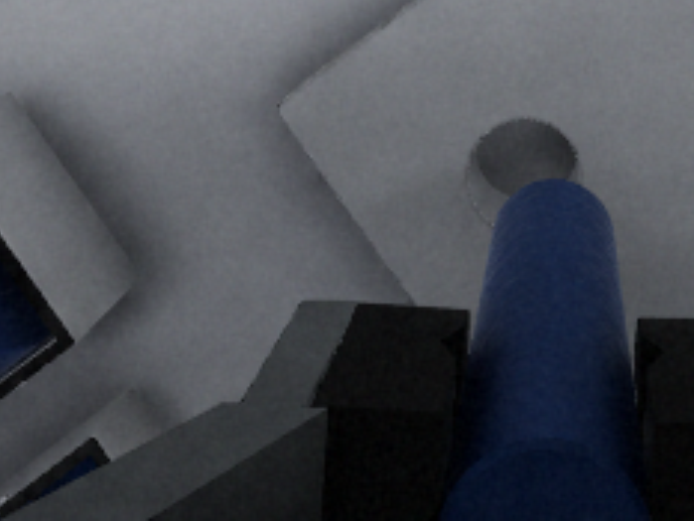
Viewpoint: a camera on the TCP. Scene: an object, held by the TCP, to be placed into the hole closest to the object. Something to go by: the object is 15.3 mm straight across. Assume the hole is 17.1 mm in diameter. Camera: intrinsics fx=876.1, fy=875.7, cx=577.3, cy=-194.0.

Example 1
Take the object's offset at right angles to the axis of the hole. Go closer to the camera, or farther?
Farther.

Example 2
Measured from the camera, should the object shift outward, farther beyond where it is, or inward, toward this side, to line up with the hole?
Outward

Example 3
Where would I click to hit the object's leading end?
(553, 239)

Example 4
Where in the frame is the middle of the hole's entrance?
(523, 177)

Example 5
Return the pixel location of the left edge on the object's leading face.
(491, 236)

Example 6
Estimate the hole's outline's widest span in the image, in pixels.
117 px

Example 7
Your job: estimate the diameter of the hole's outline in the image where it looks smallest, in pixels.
114 px

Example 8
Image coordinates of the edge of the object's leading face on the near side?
(557, 177)

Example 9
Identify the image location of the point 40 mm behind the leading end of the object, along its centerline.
(546, 465)

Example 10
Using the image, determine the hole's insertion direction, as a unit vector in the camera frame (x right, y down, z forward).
[-0.02, 0.05, 1.00]

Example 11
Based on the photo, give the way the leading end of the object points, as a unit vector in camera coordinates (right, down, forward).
[-0.01, 0.05, 1.00]

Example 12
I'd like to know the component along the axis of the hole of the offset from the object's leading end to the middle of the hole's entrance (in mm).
24.8 mm

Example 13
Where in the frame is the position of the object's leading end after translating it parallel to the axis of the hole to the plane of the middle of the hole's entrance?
(554, 168)
